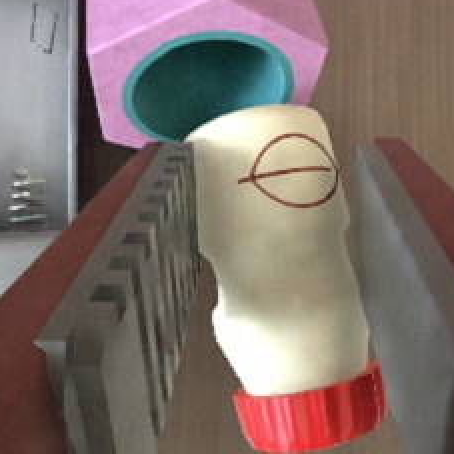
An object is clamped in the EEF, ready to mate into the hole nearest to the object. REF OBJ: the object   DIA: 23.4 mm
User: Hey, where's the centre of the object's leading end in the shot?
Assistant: x=251, y=128
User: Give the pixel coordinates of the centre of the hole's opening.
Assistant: x=210, y=97
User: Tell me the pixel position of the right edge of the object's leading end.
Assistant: x=319, y=114
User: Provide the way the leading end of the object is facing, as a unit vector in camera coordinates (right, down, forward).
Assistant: [-0.21, -0.95, 0.25]
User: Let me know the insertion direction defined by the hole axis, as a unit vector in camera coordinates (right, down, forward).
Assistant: [-0.18, -0.84, 0.52]
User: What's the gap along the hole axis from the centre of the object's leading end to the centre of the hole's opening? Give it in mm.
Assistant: 5 mm
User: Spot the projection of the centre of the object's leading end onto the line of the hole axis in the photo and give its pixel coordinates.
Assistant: x=214, y=122
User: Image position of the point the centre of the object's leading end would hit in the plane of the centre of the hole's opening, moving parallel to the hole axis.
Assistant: x=245, y=105
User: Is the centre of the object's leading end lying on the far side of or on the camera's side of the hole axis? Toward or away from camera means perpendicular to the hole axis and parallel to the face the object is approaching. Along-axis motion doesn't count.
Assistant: Far side
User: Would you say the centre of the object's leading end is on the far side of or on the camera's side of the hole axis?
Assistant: Far side
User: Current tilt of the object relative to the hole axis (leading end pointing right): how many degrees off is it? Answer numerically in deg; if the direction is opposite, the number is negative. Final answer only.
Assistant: -1
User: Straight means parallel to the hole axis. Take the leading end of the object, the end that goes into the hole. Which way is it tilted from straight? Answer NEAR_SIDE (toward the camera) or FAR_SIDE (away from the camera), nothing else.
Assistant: NEAR_SIDE
